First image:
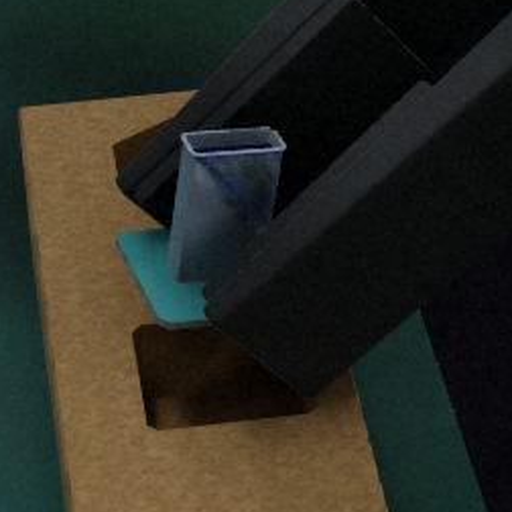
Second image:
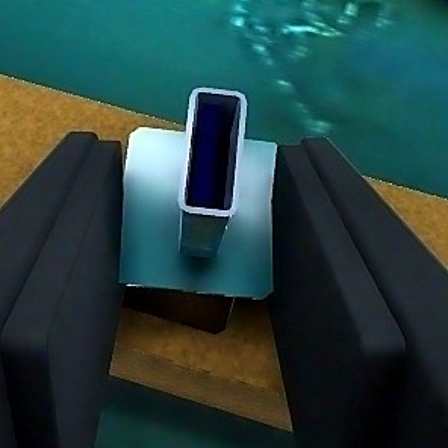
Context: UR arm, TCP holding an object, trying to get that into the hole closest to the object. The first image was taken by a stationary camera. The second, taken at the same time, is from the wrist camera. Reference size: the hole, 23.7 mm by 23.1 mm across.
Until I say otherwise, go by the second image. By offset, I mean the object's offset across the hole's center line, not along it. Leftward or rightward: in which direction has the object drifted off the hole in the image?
Rightward
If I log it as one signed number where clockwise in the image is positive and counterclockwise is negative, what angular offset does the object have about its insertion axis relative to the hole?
-11.3°
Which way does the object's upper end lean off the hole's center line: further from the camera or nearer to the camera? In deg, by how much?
10.0 degrees nearer
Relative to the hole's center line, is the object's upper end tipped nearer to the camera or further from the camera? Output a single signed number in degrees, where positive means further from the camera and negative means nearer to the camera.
-10.0
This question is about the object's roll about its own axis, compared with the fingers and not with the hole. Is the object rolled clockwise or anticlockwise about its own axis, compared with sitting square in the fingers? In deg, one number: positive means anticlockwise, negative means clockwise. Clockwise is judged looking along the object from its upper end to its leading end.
-5.0
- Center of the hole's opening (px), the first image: [223, 368]
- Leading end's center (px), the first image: [212, 285]
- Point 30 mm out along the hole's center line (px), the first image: [215, 194]
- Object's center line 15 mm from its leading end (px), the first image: [226, 193]
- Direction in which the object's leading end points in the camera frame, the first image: [-0.15, 0.80, 0.58]
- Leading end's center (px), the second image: [199, 214]
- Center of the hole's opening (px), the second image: [175, 247]
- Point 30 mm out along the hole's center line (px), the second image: [178, 139]
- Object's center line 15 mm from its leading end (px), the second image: [205, 176]
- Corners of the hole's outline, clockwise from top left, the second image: [132, 168], [261, 205], [224, 337], [79, 293]
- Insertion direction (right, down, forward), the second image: [-0.06, 0.43, 0.90]
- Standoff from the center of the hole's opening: 12.3 mm
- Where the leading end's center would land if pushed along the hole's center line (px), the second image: [195, 249]
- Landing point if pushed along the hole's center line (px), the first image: [216, 354]
